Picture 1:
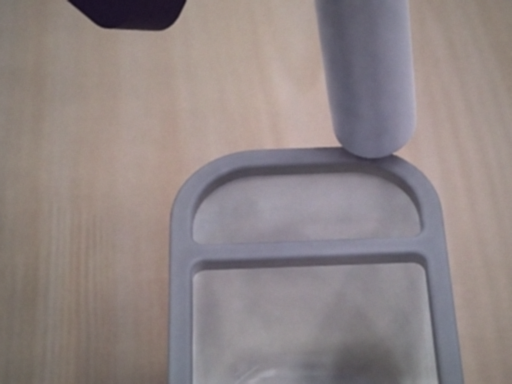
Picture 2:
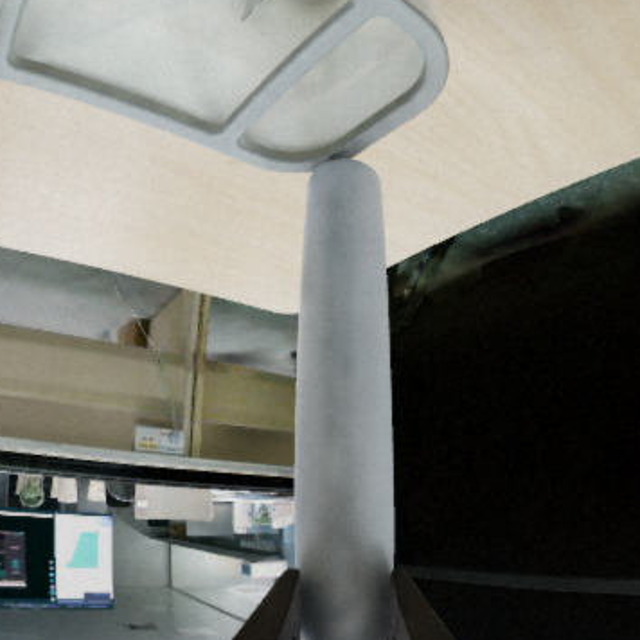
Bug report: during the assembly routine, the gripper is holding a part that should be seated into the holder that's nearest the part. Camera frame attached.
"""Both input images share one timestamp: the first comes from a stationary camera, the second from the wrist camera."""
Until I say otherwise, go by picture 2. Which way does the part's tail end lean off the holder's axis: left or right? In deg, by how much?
0°
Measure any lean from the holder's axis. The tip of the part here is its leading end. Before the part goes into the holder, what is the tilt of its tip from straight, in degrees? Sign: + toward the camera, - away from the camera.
-7°
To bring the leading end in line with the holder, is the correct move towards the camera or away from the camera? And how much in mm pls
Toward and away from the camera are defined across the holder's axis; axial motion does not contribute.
31.1 mm towards
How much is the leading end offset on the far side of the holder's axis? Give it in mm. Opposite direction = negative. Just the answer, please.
31.1
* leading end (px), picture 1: (374, 126)
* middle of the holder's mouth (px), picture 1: (305, 200)
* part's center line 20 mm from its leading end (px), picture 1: (370, 84)
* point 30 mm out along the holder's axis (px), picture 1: (304, 130)
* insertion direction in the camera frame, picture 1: [0.03, 0.63, 0.78]
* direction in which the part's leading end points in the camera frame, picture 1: [0.13, 0.56, 0.82]
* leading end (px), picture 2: (344, 183)
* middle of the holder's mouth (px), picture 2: (334, 106)
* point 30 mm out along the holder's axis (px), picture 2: (331, 185)
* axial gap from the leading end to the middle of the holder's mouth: 5.0 mm
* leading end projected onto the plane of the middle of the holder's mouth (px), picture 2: (344, 172)
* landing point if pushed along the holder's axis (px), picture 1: (374, 137)
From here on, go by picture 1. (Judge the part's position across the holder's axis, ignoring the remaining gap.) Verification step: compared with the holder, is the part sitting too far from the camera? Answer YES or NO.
YES
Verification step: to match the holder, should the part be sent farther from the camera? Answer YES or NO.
NO
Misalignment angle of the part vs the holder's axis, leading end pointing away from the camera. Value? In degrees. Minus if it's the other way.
5
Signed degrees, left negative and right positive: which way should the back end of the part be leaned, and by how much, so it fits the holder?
+5°
